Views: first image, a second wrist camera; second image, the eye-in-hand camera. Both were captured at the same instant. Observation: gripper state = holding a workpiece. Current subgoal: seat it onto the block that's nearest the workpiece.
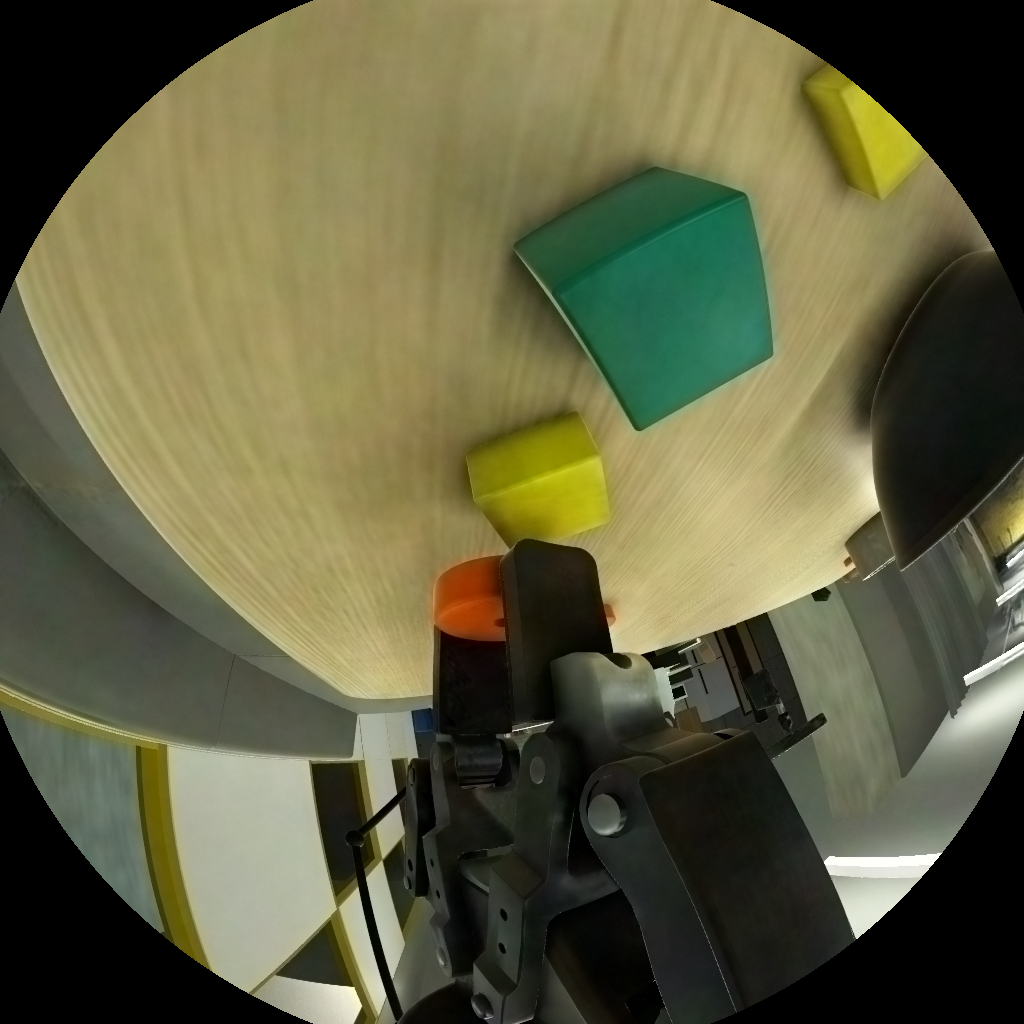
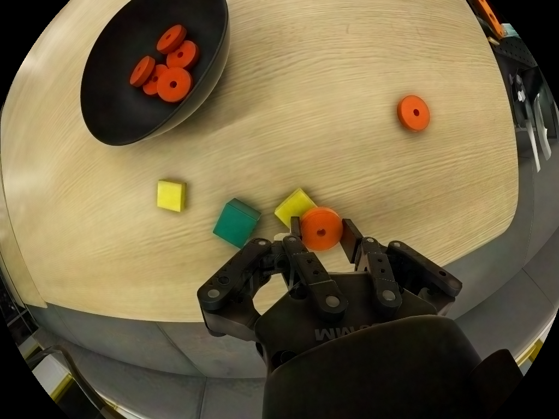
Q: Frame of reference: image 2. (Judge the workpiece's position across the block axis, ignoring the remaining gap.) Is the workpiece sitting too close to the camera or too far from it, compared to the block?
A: Too far

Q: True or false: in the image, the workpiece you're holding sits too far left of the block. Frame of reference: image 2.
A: False

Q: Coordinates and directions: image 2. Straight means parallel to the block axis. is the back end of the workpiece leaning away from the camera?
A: yes
